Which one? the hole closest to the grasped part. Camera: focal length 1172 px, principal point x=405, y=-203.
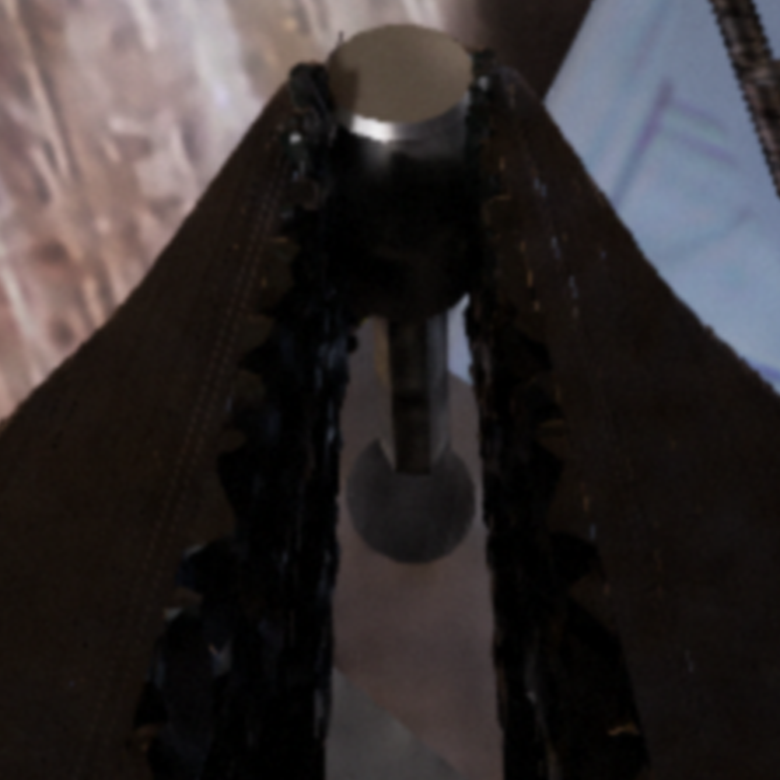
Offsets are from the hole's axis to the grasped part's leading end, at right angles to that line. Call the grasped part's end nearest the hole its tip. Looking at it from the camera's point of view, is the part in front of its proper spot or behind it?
front
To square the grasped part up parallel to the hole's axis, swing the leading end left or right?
Left
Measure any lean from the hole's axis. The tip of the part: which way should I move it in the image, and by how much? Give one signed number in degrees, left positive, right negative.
7°
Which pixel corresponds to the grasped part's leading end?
x=415, y=449
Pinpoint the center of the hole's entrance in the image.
x=410, y=494
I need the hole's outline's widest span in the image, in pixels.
136
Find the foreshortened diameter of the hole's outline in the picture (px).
126
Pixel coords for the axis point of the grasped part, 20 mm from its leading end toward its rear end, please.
x=409, y=308
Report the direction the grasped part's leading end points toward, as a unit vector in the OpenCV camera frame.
[0.03, 0.87, 0.48]
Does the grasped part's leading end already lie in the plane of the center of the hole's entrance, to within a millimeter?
No
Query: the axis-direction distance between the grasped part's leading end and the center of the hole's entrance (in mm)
13.2
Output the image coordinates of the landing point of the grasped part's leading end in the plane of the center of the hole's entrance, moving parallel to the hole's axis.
x=401, y=527
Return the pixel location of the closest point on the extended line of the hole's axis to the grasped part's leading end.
x=424, y=416
